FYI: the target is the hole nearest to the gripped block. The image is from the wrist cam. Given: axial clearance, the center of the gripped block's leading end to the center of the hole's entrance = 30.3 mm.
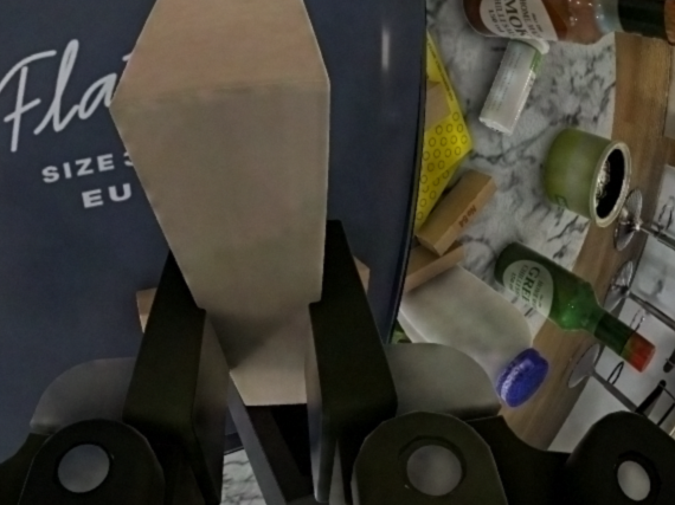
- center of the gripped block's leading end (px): (276, 352)
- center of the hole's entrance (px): (310, 433)
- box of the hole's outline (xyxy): [269, 395, 355, 476]
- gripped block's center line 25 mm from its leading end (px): (268, 300)
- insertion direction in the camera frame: [0.07, 0.85, 0.52]
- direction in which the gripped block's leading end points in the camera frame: [0.14, 0.49, 0.86]
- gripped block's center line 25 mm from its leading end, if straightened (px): (273, 253)
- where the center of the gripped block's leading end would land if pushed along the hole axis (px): (277, 436)
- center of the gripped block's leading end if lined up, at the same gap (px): (315, 348)

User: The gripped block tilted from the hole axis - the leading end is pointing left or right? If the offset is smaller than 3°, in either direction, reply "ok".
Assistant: ok

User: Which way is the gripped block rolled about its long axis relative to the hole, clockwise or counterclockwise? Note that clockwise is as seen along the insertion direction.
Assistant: clockwise

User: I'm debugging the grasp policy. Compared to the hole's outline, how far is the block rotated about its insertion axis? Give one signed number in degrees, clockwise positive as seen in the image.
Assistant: 19°

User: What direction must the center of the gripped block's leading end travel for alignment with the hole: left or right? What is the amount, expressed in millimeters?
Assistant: right, 9.1 mm

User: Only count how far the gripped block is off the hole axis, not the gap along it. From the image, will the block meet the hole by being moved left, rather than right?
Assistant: No

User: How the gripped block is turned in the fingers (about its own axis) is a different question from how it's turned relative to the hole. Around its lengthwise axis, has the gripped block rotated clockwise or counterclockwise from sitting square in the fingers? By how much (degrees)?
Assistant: clockwise, 1°

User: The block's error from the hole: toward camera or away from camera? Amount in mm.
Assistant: Toward camera, 1.4 mm.

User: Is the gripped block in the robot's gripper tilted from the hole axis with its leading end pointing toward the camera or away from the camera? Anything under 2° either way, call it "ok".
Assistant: away

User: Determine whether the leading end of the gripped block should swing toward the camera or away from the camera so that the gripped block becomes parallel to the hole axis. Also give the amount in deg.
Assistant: toward, 29°
